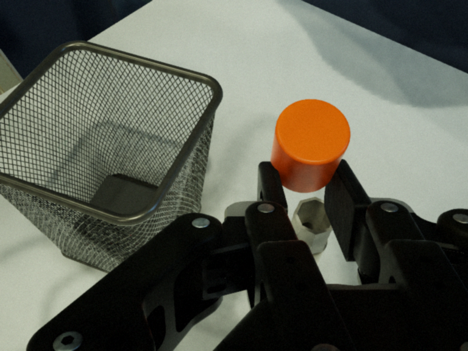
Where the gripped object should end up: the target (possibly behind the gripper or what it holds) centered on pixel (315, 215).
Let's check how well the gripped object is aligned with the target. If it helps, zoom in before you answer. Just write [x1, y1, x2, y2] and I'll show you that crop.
[200, 80, 400, 280]
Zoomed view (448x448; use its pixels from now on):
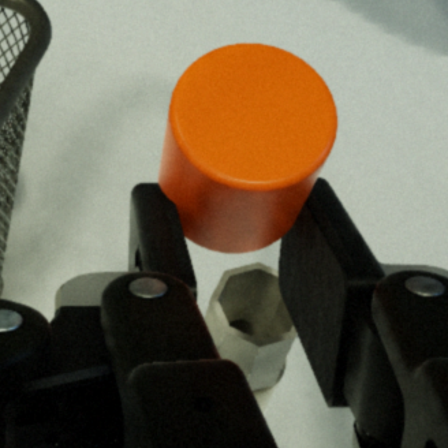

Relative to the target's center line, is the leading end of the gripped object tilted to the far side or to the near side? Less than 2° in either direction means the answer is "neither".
Far side

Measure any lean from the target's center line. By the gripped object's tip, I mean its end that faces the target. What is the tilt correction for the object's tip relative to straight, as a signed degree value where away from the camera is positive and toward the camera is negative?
-12°
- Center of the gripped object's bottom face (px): (229, 188)
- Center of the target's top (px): (259, 303)
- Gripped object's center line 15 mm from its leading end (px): (242, 147)
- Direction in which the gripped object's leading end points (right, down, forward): [0.01, 0.39, 0.92]
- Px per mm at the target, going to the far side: 4.3
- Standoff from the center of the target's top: 35.9 mm
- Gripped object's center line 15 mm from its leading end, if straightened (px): (243, 130)
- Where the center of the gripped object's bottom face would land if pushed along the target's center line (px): (202, 298)
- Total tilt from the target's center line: 13°
